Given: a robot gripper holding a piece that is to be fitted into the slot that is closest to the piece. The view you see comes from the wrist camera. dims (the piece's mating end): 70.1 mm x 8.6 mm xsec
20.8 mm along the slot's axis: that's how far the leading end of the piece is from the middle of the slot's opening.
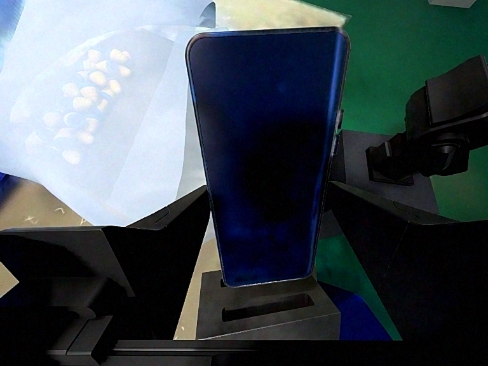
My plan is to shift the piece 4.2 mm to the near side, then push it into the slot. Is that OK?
Not yet. Tilt the piece's back end 15.8 deg to the far side, pivoting on its leading end. Roll it 4.7 deg counterclockwise, as seen from its back end. Then make that move, and guide it straight in.
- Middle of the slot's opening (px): (268, 306)
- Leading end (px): (268, 279)
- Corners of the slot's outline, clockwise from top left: (221, 307), (307, 292), (315, 305), (222, 322)
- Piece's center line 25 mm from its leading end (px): (268, 257)
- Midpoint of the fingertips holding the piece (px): (265, 191)
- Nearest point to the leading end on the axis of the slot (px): (267, 283)
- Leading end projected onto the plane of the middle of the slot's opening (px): (268, 302)
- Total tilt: 15.8 deg
